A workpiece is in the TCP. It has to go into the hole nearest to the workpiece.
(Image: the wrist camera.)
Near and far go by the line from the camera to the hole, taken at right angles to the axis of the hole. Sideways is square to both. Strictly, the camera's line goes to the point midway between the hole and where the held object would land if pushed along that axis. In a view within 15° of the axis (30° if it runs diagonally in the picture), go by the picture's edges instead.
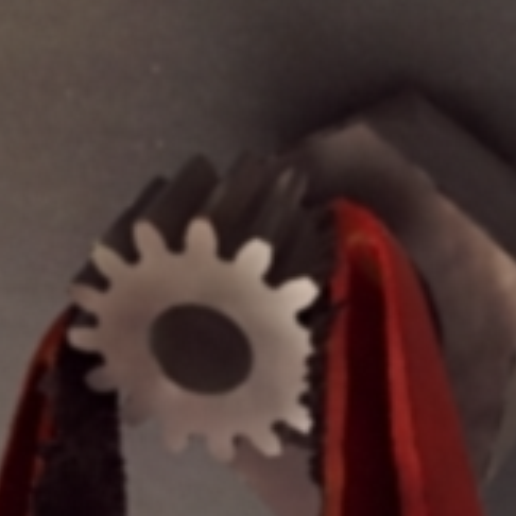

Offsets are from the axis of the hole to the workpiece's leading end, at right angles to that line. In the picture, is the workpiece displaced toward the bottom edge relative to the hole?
No
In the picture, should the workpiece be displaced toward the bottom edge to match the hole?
Yes
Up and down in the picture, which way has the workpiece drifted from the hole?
Up
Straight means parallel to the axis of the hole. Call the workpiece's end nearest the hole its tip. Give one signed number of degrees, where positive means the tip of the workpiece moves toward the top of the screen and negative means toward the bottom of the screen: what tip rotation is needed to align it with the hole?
-24
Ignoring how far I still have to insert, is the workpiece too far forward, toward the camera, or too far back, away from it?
It's too far back.
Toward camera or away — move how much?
4.1 mm toward the camera.
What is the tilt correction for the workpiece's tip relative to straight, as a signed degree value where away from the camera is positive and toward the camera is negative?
-5°
